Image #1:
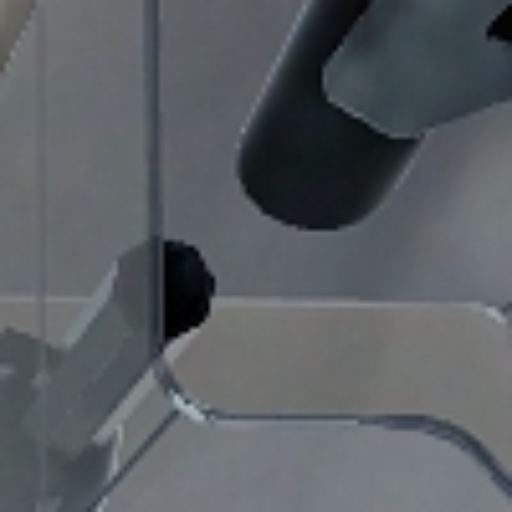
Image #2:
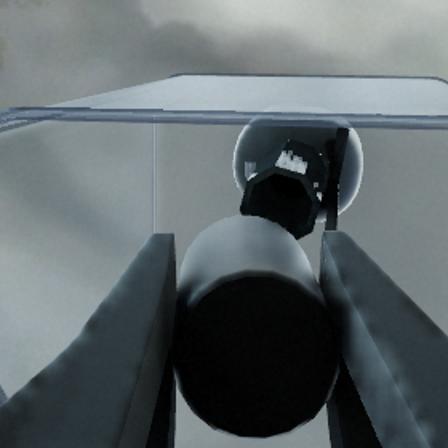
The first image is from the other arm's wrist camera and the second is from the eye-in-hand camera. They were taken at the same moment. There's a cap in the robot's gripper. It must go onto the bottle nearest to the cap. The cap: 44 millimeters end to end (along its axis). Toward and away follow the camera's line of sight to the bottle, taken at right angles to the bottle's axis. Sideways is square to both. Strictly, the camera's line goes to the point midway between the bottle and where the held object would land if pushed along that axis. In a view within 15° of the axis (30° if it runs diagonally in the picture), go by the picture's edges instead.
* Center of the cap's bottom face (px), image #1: (317, 161)
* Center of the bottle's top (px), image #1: (163, 288)
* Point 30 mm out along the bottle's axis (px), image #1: (266, 151)
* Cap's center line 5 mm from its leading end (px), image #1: (335, 129)
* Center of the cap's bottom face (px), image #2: (244, 279)
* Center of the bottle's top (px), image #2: (279, 206)
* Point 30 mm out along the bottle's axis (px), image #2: (263, 242)
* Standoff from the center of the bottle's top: 32.2 mm
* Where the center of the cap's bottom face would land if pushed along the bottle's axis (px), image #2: (265, 233)
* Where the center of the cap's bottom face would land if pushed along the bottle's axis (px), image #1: (200, 306)
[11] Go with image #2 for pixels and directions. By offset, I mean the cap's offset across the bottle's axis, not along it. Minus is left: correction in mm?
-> 2.7 mm
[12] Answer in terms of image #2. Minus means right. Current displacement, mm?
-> 2.7 mm
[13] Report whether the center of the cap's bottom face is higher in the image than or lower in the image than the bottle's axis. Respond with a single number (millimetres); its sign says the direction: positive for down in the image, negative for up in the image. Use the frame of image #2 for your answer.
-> 5.5
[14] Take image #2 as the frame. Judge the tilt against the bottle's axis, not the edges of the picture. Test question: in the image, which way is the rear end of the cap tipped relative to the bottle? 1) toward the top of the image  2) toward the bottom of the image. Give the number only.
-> 1
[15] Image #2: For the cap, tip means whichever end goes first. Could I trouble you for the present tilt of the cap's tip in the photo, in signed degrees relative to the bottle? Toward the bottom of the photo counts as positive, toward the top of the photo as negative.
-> +5°
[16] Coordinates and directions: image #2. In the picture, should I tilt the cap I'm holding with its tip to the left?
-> No
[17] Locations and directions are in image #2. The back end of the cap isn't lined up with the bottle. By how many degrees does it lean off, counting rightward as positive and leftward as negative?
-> +9°
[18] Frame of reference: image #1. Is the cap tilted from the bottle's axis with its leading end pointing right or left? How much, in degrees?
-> Right, 10°
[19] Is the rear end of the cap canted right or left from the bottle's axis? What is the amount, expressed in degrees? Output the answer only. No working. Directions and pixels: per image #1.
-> Left, 10°
